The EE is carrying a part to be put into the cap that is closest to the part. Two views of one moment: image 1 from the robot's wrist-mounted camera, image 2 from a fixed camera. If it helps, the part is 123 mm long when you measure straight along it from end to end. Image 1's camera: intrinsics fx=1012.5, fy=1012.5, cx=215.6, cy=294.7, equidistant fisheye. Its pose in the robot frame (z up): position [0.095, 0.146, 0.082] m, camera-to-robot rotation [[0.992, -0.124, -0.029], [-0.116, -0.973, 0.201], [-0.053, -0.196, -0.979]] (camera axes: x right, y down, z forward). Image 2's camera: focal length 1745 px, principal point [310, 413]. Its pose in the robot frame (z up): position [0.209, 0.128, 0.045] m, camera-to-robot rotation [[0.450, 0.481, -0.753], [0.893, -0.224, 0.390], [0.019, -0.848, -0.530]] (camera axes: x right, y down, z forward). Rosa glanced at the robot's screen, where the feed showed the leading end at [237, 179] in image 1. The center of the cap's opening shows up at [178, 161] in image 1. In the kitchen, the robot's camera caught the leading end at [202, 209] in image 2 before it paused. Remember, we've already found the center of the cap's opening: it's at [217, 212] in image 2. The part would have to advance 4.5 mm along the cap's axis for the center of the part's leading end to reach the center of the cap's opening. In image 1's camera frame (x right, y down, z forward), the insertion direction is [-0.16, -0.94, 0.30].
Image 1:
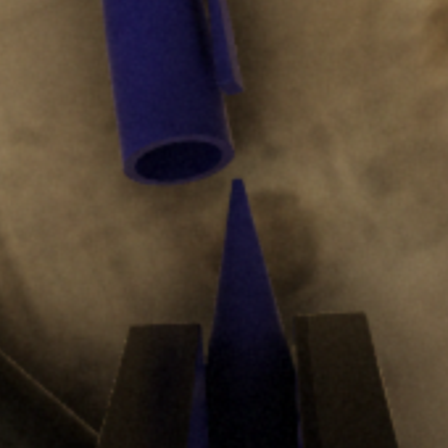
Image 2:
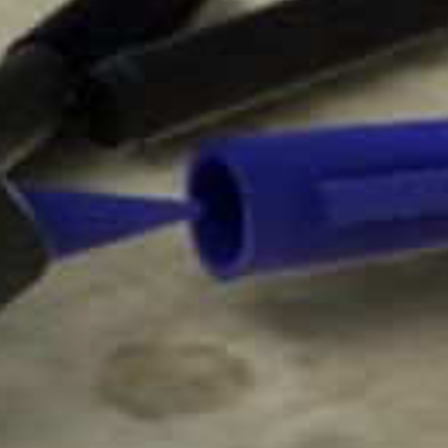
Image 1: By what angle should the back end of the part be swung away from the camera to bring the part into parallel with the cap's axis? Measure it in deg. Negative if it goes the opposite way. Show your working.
Leading end at [237, 179]
20 mm back along its center line: [249, 376]
If it were straight, that would be at [273, 372]
The difference has a component of 1.7 px further from the camera
At about 2.28 px/mm, that's 1.7 / 2.28 = 0.7 mm
Its back end leans asin(0.7 / 20) = 2° that way, so its leading end points nearer to the camera
Answer: -2

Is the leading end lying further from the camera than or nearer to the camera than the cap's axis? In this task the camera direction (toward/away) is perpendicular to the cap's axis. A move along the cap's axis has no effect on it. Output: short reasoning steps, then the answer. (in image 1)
Image 1: leading end at [237, 179], cap at [178, 161]
Image 2: leading end at [202, 209], cap at [217, 212]
Let g be the gap along the axis, d the offset away from image 1's camera, and s the offset to the right in image 1
s ≈ 5.6 mm
In image 1 it looks 2.7 mm out along the axis: 0.91 g + 0.42 d - 0.01 s = 2.7
In image 2 it looks -0.4 mm across the axis (down is positive): 0.9 d + 0.44 s = -0.4
Solving: g = 4.5 mm, d = -3.2 mm
Answer: Nearer

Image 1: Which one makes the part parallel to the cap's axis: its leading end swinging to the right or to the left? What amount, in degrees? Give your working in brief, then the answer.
Leading end at [237, 179]
20 mm back along its center line: [249, 376]
If it were straight, that would be at [273, 372]
The difference has a component of 24.7 px to the left
At about 10.62 px/mm, that's 24.7 / 10.62 = 2.3 mm
Its back end leans asin(2.3 / 20) = 7° that way, so its leading end points to the right
Answer: 7 degrees left
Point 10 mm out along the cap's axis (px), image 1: [193, 250]
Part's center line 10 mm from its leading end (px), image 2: [78, 222]
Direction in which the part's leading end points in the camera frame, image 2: [0.92, -0.14, 0.37]
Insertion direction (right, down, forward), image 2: [0.86, -0.17, 0.48]
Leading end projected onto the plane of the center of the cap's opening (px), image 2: [253, 202]
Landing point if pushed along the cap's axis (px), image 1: [229, 139]
